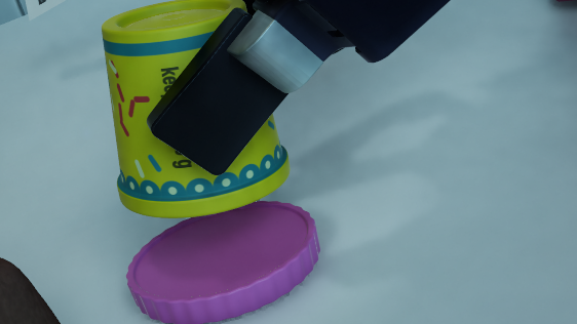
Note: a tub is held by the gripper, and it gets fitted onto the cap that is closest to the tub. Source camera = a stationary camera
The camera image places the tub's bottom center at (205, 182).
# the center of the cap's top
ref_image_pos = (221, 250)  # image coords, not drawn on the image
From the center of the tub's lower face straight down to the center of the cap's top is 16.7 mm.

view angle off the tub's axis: 69°
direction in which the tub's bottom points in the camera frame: [0.14, 0.92, 0.35]
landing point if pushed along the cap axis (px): (222, 235)
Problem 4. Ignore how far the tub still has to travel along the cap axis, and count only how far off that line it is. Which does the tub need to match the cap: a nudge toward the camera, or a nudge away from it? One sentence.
It needs a nudge toward the camera.
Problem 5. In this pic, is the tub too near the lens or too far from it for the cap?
Too far
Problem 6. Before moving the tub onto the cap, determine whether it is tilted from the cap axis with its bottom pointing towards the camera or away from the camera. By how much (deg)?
0°
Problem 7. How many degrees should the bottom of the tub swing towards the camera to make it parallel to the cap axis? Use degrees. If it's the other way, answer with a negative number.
0
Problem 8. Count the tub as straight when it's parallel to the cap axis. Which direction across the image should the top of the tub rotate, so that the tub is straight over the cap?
Left
